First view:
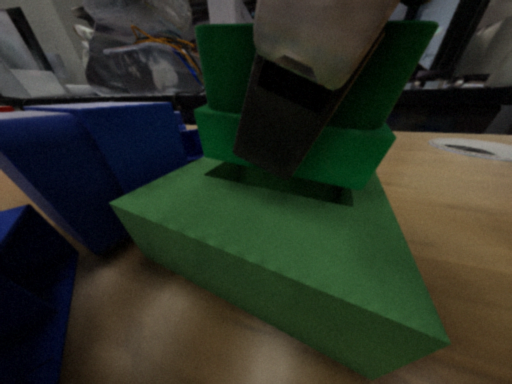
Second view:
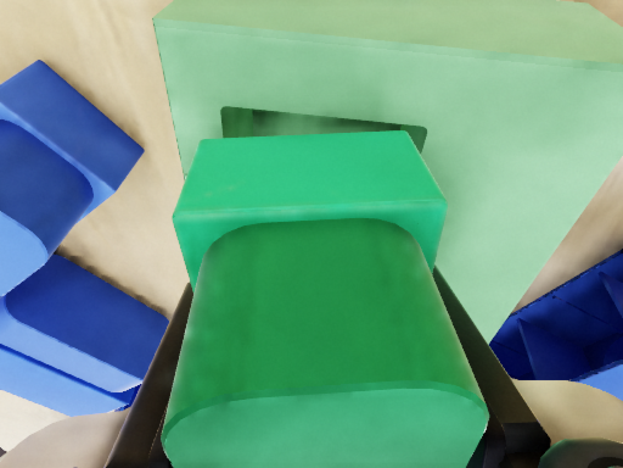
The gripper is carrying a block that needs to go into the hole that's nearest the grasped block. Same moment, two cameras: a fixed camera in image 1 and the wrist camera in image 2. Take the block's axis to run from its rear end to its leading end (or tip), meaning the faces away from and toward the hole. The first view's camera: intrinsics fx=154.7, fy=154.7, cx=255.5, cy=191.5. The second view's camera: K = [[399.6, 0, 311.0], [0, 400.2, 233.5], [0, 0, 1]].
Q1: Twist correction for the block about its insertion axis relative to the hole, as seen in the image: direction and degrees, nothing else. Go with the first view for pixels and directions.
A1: clockwise 4.8°

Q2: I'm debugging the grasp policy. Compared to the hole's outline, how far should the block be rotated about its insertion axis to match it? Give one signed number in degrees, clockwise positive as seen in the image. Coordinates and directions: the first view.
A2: 4.8°

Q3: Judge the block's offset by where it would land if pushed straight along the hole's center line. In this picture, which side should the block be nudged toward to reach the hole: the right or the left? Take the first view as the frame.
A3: It should be nudged toward the left.

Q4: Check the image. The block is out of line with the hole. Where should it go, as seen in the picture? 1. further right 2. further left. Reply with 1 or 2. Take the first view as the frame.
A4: 2

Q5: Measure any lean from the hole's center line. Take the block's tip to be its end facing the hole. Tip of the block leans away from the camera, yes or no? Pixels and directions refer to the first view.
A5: Yes

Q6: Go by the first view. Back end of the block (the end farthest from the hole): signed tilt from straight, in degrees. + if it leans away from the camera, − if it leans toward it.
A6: -9.6°

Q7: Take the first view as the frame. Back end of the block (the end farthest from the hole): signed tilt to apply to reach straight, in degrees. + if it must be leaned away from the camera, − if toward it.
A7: 9.6°

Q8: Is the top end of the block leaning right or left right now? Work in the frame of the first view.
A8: Right

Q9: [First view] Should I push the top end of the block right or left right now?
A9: Left

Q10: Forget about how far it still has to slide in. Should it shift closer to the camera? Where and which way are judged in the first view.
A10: No

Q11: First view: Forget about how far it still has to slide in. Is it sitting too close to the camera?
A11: Yes

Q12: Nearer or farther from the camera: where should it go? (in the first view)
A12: farther
